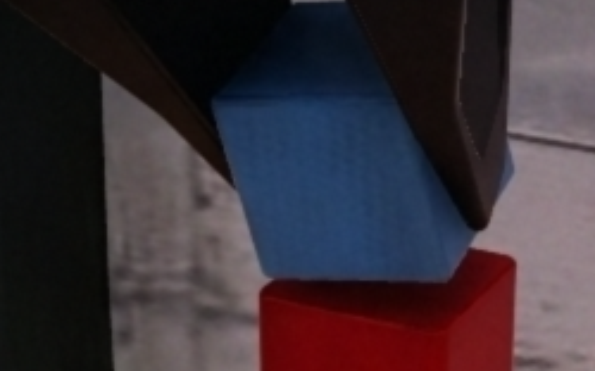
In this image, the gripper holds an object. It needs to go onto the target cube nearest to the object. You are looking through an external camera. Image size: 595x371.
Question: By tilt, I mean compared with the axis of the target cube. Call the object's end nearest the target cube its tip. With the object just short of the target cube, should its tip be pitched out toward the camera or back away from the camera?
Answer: Out toward the camera

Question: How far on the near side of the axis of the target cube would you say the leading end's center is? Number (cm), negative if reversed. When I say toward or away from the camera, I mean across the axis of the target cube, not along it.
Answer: 0.00

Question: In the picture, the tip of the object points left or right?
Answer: right

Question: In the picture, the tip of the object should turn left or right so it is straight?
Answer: left

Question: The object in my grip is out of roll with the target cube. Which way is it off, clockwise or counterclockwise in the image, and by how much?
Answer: Counterclockwise, by 3°.

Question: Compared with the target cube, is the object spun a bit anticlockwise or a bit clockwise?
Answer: anticlockwise

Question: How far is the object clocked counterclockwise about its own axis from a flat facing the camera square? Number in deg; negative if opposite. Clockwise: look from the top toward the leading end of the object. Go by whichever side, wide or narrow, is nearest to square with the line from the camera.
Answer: -29

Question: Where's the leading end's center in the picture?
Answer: (392, 226)

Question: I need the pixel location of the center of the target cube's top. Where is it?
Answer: (390, 273)

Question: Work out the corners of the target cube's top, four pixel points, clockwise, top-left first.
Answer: (250, 293), (343, 219), (524, 255), (442, 334)

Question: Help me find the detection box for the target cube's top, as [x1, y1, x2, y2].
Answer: [250, 219, 524, 334]

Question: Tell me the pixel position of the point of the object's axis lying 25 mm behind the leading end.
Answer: (351, 71)

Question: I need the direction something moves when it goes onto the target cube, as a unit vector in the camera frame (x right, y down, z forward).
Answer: [-0.03, 0.90, 0.44]

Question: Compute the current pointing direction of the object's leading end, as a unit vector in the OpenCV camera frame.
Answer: [0.19, 0.82, 0.54]

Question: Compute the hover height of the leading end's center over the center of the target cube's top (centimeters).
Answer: 0.74 cm

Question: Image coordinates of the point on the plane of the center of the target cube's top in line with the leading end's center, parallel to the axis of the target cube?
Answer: (391, 273)

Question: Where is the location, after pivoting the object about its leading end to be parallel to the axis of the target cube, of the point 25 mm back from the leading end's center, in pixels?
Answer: (394, 59)
